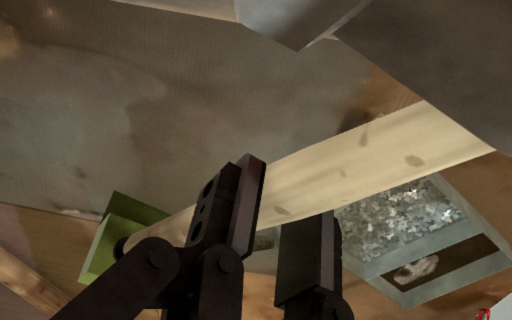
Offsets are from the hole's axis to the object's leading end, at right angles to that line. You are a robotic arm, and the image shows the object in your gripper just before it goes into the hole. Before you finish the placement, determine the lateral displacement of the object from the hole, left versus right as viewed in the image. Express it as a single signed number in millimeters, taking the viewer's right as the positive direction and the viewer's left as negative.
+1 mm
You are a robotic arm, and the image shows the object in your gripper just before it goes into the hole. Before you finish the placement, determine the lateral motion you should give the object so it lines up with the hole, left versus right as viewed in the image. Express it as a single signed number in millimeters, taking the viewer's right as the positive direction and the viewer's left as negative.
-1 mm
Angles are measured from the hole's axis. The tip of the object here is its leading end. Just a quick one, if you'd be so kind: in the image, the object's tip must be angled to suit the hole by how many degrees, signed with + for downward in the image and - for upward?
+6.6°
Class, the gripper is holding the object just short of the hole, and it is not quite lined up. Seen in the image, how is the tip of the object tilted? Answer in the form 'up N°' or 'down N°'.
up 6.6°
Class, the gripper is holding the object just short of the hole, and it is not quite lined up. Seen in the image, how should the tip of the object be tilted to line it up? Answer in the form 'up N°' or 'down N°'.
down 6.6°
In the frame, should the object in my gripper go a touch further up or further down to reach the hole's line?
down
